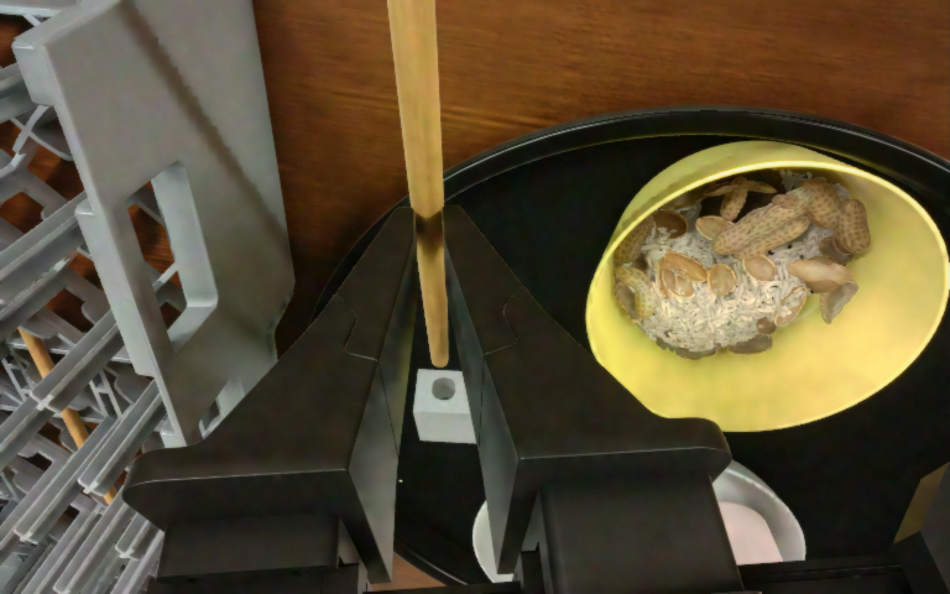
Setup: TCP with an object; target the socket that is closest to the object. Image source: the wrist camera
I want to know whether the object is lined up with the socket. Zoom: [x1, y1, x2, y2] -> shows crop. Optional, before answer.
[380, 290, 510, 420]
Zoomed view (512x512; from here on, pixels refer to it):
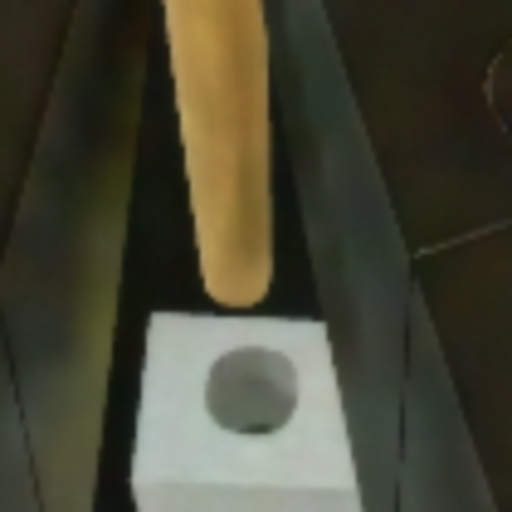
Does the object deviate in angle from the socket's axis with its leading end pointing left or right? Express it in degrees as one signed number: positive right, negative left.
-0.8
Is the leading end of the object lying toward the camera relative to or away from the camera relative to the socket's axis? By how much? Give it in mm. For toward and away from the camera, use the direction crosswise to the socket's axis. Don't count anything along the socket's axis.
away, 2.5 mm
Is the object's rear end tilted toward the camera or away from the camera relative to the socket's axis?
toward
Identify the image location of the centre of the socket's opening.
(252, 390)
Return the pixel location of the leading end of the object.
(237, 277)
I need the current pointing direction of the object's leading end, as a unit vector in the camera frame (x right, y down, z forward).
[-0.03, 0.36, 0.93]
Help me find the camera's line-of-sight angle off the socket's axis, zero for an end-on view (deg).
23.9°
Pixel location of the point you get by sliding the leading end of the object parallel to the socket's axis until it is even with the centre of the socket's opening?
(249, 369)
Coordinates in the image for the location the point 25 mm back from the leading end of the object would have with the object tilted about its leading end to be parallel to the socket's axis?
(222, 162)
